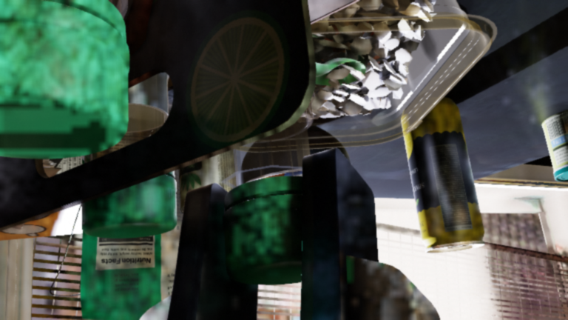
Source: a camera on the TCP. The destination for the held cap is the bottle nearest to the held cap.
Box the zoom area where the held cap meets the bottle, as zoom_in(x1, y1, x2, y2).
zoom_in(170, 120, 370, 320)
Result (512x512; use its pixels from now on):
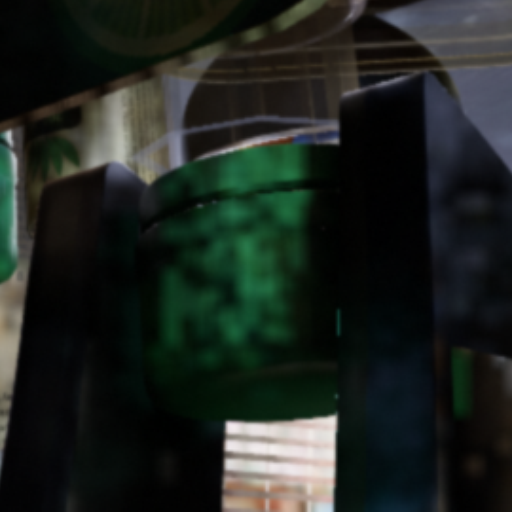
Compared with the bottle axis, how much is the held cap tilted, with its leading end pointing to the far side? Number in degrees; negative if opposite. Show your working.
If it were straight, the held cap would be seen about 77° from end-on
It's seen about 70° from end-on
Its rear end leans 77 - 70 = 7° to the near side, so its leading end points to the far side
Answer: 7
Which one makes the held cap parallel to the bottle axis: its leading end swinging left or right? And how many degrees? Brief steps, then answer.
Leading end at [280, 196]
10 mm back along its center line: [289, 305]
If it were straight, that would be at [291, 308]
The difference has a component of 2.1 px left
At about 11.62 px/mm, that's 2.1 / 11.62 = 0.2 mm
Its rear end leans asin(0.2 / 10) = 1° that way, so its leading end points right
Answer: Left, 1°
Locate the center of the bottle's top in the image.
[247, 150]
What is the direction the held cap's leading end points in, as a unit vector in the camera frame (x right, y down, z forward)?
[-0.08, -0.91, 0.40]
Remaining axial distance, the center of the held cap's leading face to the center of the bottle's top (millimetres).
4.0 mm
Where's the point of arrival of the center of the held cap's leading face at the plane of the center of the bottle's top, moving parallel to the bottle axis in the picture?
[275, 152]
